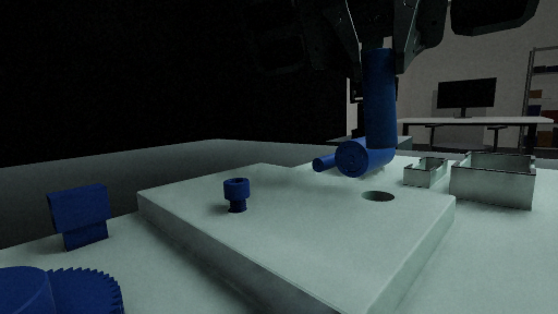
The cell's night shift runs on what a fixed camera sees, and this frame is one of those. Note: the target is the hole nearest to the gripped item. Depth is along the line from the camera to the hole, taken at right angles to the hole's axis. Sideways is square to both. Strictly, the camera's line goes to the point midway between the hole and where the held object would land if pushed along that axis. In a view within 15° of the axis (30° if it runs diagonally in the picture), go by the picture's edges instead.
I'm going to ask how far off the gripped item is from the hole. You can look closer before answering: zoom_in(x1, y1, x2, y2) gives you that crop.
zoom_in(280, 0, 510, 230)
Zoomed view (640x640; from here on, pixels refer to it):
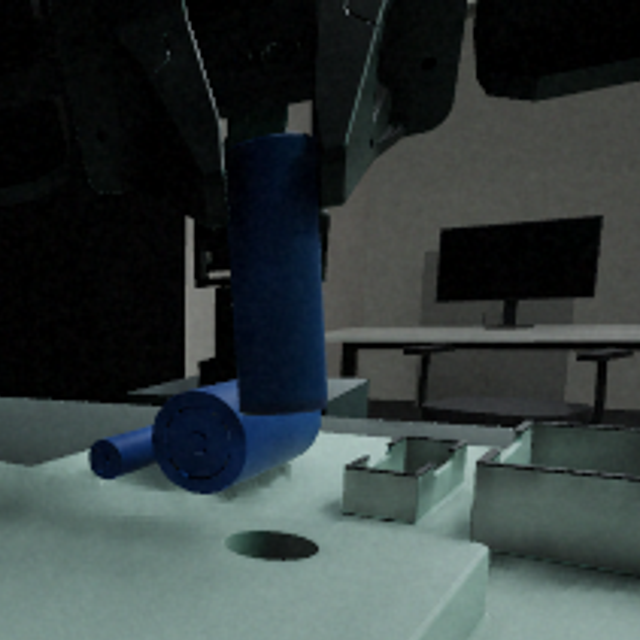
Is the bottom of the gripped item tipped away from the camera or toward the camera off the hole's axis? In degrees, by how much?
Toward, 4 degrees
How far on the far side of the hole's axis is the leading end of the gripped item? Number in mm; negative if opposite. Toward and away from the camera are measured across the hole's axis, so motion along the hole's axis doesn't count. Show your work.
Bottom at [282, 411], hole at [269, 544]
Gap along the axis ≈ 24.7 mm
Pushed straight in, it lands at [278, 535]
Its miss has a component of 9.1 px away from the camera
Scale that way ≈ 1.64 px/mm
Offset = 9.1 / 1.64 = 5.5 mm
=> 5.5
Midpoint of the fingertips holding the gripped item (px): [280, 197]
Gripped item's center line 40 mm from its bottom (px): [270, 196]
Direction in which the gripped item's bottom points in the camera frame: [0.09, 0.99, 0.09]
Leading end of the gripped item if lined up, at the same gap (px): [273, 415]
